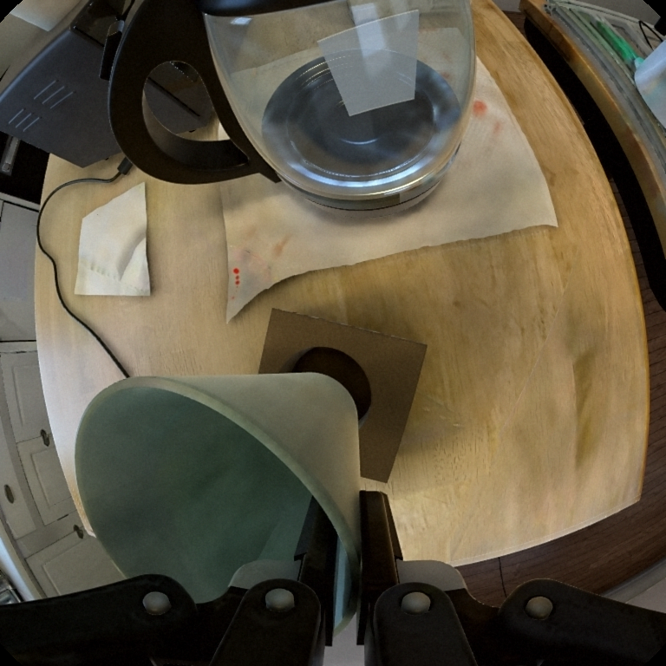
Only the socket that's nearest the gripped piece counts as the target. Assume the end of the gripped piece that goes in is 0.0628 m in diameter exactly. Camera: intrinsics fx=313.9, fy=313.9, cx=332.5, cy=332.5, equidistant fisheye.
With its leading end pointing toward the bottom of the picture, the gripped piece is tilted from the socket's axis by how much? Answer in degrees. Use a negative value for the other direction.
-1
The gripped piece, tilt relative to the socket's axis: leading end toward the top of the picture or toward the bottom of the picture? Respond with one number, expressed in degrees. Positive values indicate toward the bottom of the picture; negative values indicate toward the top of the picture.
-1
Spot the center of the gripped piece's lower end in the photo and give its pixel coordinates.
(312, 416)
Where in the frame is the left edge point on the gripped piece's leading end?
(270, 413)
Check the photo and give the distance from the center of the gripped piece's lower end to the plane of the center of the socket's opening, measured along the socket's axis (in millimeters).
25.1
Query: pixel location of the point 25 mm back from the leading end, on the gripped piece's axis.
(300, 429)
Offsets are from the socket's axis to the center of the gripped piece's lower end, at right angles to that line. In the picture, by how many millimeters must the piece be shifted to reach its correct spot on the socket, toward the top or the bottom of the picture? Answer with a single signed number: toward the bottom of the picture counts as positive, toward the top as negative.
-7.3 mm
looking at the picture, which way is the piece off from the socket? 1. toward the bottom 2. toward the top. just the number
1
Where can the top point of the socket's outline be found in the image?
(320, 346)
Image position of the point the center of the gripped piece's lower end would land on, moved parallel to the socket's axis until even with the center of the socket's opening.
(321, 407)
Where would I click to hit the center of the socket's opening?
(321, 396)
